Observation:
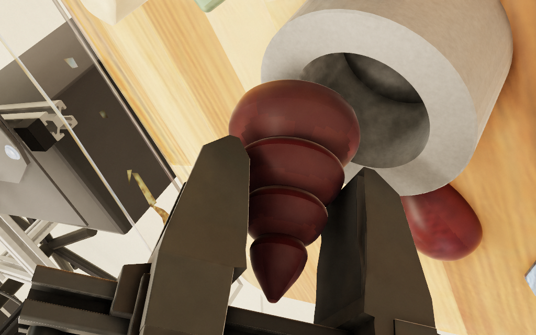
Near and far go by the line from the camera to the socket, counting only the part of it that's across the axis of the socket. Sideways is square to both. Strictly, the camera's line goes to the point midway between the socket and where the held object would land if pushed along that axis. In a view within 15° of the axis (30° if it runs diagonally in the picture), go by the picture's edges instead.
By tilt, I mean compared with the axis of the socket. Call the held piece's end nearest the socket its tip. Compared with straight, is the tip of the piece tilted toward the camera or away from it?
The tip is tilted 2° toward the camera.

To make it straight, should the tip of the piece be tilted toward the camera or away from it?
The tip should be tilted 2° away from the camera.

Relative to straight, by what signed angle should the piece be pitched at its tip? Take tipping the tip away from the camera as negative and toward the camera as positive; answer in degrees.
-2°

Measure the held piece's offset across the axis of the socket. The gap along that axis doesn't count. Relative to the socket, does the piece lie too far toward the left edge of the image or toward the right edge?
It lies too far toward the left edge.

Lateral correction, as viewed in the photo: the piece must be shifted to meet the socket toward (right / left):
Right

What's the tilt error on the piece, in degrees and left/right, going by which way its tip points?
24° left

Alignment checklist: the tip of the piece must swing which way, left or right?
right

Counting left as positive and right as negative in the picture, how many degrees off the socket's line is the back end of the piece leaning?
-24°
